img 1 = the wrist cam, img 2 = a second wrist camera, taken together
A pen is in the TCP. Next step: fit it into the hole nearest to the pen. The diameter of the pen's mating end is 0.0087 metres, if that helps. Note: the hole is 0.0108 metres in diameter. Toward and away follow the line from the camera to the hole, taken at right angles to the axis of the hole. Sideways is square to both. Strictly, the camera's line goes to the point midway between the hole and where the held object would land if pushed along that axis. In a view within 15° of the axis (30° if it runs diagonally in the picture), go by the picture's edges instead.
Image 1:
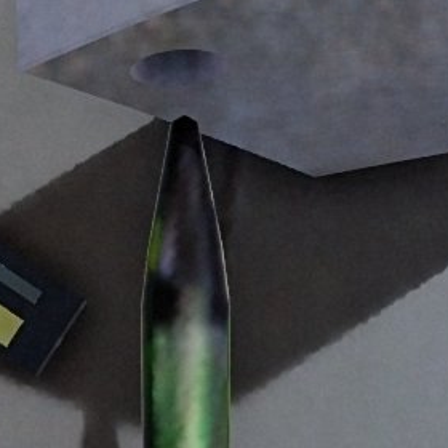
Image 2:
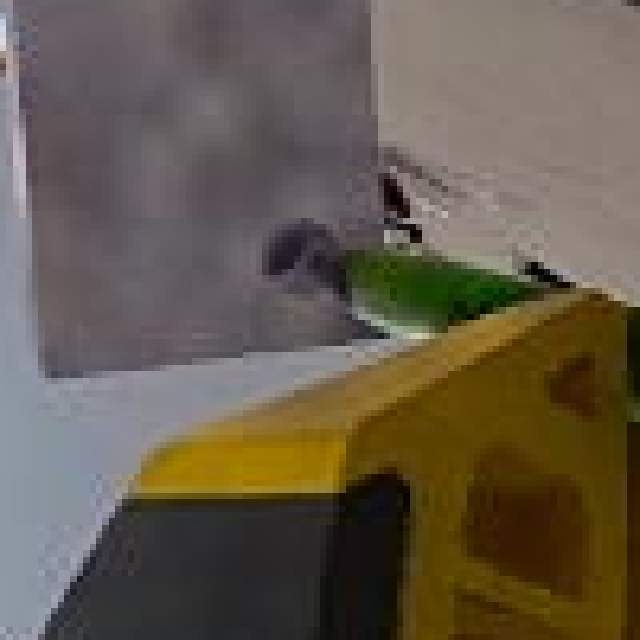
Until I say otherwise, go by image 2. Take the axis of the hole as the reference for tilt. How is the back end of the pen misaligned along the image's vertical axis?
Tilted up
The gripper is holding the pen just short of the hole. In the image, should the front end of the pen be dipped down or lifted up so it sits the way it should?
up
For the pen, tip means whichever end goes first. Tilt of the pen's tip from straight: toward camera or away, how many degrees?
Toward, 4.0°
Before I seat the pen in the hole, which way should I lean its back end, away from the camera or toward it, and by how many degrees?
Toward the camera, by 4.0 degrees.
